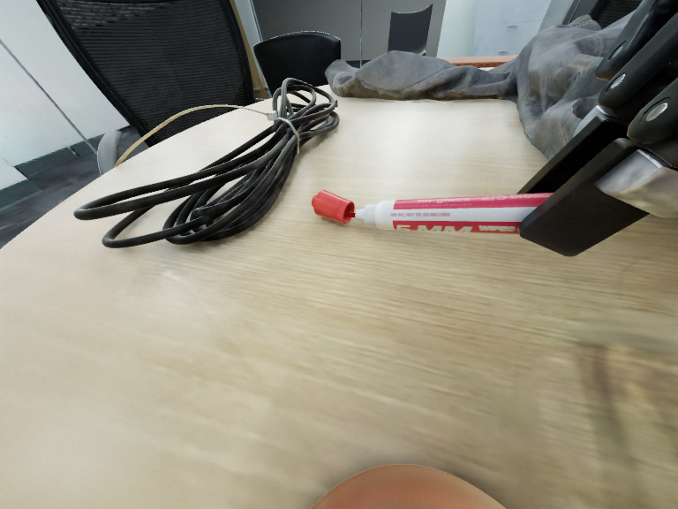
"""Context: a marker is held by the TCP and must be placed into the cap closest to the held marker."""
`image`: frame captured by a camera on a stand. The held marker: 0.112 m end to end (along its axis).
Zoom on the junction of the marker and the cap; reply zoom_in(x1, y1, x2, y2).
zoom_in(310, 170, 410, 270)
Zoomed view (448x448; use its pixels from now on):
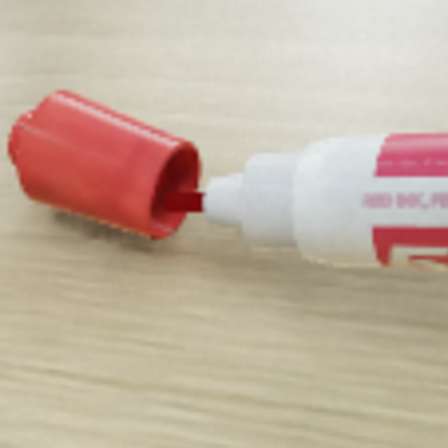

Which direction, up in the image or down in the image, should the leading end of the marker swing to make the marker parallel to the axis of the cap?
Up

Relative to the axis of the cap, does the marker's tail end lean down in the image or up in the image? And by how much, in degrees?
Up, 18°

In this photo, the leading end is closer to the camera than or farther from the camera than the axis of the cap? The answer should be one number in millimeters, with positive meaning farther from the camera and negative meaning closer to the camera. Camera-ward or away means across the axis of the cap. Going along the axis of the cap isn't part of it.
-8

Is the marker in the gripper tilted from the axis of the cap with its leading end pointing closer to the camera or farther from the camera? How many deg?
Farther, 2°

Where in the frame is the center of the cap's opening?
x=175, y=192

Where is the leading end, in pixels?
x=169, y=202

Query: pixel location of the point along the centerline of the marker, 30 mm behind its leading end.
x=382, y=201

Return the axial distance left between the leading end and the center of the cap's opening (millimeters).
4 mm

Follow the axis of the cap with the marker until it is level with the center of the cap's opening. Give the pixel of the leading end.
x=147, y=194

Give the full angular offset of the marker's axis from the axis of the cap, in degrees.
18°
